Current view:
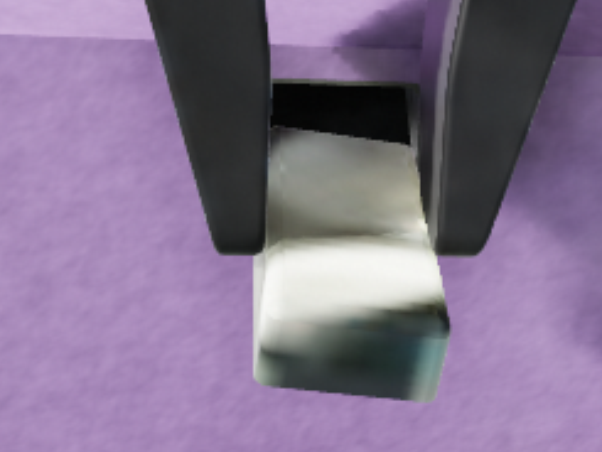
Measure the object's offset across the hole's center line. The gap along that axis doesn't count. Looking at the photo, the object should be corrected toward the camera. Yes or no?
No
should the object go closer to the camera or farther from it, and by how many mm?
farther from the camera, 1.5 mm
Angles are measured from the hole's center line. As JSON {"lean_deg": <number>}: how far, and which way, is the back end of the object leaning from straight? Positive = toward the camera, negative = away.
{"lean_deg": 5}
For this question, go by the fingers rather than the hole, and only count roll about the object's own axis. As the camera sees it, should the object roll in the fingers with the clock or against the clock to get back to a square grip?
against the clock
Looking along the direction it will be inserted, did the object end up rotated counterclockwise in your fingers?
No
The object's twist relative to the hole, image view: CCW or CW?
CW
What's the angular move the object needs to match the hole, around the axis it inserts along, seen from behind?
8 degrees counterclockwise
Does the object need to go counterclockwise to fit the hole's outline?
Yes
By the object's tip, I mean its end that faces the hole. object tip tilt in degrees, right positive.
-2
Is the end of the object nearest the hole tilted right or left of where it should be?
left
